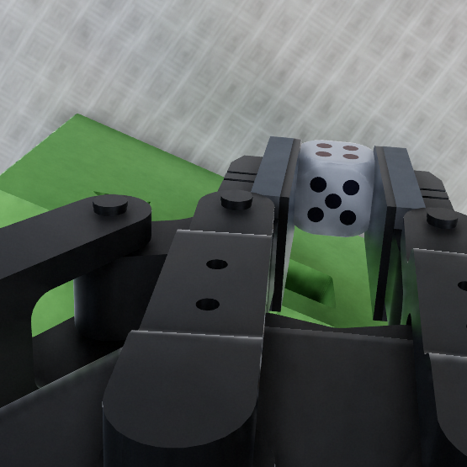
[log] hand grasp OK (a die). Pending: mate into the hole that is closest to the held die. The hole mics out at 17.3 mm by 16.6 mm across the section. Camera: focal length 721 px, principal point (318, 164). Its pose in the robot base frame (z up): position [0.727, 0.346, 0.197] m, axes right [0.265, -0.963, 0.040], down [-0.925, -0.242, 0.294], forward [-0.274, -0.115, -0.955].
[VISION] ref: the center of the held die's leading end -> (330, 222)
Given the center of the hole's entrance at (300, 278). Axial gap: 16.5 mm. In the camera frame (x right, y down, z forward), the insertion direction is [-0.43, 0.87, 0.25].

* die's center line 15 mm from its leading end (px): (336, 158)
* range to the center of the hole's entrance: 16.9 cm
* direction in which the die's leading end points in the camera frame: [-0.08, 0.94, 0.33]
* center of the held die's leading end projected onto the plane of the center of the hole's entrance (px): (298, 284)
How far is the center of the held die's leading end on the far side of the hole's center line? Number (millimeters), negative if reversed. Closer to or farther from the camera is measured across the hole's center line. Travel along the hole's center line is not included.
-3.7
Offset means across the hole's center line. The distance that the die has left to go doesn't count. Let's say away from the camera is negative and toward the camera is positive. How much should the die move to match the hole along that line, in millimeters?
-3.7 mm
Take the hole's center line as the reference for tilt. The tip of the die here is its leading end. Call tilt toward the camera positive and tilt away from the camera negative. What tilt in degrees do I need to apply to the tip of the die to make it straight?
+7°
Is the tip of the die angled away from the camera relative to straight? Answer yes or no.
yes
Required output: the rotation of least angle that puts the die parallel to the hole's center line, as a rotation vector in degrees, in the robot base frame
[0, 3, -21]
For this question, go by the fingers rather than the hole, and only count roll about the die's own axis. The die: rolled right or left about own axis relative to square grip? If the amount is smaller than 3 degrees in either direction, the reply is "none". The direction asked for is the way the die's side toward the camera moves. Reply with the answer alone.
none
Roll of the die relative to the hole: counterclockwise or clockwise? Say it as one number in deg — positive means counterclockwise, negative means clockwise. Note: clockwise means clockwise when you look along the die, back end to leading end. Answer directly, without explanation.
-4
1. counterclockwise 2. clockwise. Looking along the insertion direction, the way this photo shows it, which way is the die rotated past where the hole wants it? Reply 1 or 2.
2
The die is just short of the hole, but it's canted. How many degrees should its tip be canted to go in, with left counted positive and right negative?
+20°
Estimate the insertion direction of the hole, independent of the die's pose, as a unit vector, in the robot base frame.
[-0.98, 0.18, 0.00]
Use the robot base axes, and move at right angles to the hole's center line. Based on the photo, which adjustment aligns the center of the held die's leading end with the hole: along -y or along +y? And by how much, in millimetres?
-y, 0.7 mm
